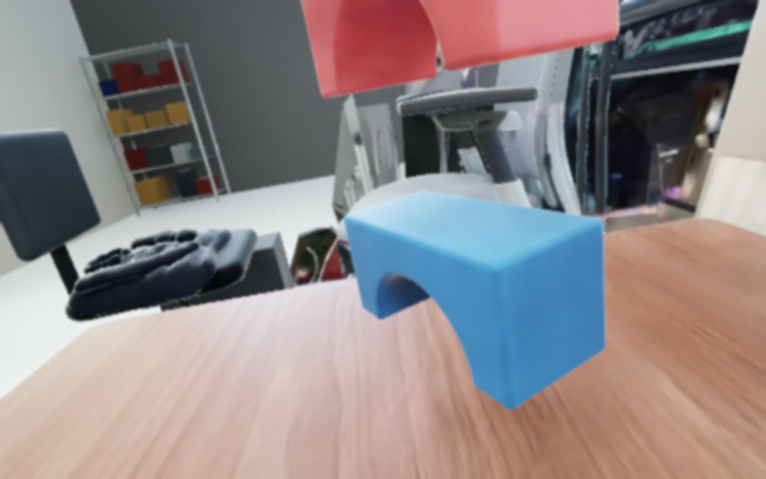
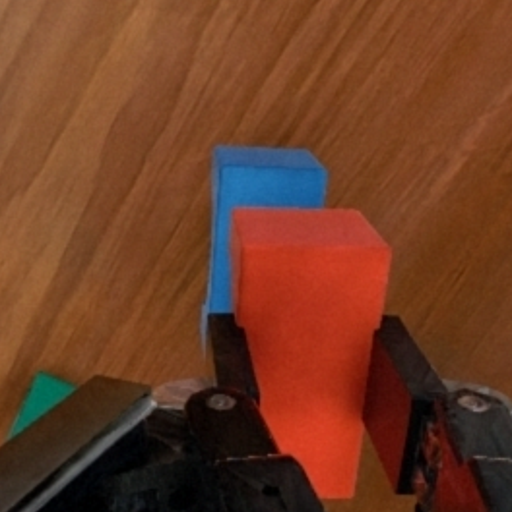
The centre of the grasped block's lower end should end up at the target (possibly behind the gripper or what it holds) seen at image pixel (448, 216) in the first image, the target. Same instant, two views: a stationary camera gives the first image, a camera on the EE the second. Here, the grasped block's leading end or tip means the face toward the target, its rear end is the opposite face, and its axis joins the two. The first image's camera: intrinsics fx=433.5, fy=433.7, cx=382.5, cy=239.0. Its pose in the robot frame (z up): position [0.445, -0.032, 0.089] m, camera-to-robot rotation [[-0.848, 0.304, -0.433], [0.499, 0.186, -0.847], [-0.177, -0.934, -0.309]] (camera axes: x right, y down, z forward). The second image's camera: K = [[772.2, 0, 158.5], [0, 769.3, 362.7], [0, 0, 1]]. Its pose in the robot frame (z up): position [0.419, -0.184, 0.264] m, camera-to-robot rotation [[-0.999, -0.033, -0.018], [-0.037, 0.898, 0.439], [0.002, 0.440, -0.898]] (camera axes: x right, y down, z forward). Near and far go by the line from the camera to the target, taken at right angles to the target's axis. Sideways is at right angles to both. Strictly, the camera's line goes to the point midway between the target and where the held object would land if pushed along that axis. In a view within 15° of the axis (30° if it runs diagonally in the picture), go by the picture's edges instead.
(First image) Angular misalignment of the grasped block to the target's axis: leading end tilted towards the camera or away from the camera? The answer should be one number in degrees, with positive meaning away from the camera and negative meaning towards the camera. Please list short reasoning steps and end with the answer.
If it were straight, the grasped block would be seen about 91° from end-on
It's seen about 91° from end-on
Its rear end leans 91 - 91 = 0°
Answer: 0

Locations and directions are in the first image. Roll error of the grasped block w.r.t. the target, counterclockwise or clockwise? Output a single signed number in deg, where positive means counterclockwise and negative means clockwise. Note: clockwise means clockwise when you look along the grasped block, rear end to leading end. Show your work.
Across its leading end, its midline runs from [382, 86] to [491, 65]
Matched to the target, that would run from [381, 86] to [492, 65]
So it's rolled about 1° counterclockwise
Answer: 1

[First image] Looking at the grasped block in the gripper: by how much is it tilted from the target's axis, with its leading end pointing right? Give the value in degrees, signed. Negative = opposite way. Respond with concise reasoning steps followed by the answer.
Leading end at [440, 75]
10 mm back along its center line: [433, 23]
If it were straight, that would be at [434, 23]
The difference has a component of 0.3 px left
At about 5.04 px/mm, that's 0.3 / 5.04 = 0.1 mm
Its rear end leans asin(0.1 / 10) = 1° that way, so its leading end points right
Answer: 1
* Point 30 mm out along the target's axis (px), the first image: [430, 82]
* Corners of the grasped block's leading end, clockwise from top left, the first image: [320, 99], [495, 61], [622, 38], [414, 81]
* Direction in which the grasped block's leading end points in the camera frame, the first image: [0.18, 0.93, 0.32]
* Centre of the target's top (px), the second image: [263, 275]
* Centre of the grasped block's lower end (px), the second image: [283, 327]
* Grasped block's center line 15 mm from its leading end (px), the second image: [292, 354]
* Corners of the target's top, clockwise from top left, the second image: [219, 165], [329, 169], [302, 373], [205, 370]
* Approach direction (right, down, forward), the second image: [0.00, -0.44, 0.90]
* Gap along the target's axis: 31.0 mm
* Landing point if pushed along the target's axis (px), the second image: [267, 283]
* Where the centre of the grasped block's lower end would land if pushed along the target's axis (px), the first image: [458, 215]
